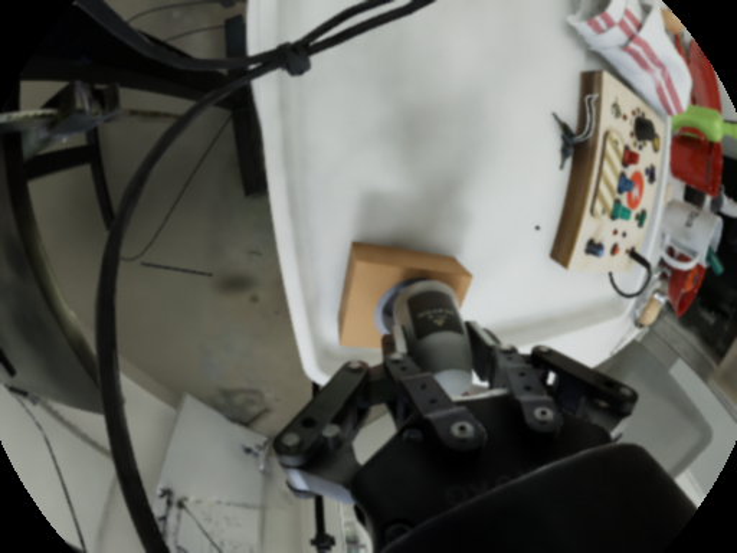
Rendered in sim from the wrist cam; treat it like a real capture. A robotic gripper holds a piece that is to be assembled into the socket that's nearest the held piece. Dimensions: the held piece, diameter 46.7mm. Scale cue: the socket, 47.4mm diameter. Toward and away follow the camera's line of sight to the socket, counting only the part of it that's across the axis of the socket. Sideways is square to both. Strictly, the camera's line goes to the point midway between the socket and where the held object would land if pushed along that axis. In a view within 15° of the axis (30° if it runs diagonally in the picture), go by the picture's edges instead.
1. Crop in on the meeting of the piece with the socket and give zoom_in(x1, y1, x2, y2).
zoom_in(310, 200, 530, 420)
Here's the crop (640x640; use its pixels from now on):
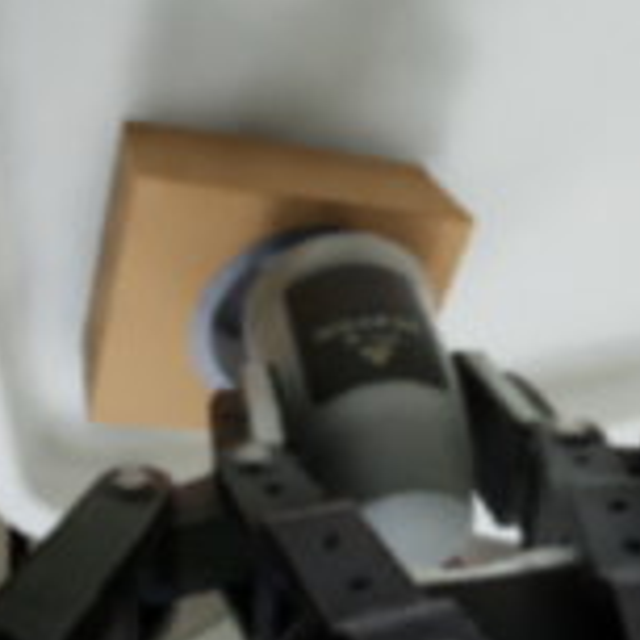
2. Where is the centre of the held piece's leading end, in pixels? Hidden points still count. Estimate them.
(336, 315)
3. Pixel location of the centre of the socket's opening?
(300, 327)
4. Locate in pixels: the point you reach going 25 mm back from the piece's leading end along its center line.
(356, 381)
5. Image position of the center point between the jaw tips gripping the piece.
(360, 396)
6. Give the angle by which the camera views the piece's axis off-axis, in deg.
37°
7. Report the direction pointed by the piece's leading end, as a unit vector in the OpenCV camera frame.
[0.00, -0.48, 0.88]
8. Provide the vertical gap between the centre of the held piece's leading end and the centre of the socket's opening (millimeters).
8.1 mm
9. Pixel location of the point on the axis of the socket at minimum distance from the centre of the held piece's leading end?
(309, 346)
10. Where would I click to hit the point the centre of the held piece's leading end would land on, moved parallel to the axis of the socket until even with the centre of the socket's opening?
(327, 297)
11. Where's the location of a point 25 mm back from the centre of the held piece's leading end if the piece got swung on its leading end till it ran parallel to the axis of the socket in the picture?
(371, 378)
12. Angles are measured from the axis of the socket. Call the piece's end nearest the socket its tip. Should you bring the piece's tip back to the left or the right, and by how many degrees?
The left, 7°
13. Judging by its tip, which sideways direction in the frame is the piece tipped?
Right
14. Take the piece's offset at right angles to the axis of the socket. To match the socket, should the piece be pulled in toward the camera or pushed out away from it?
Pushed out
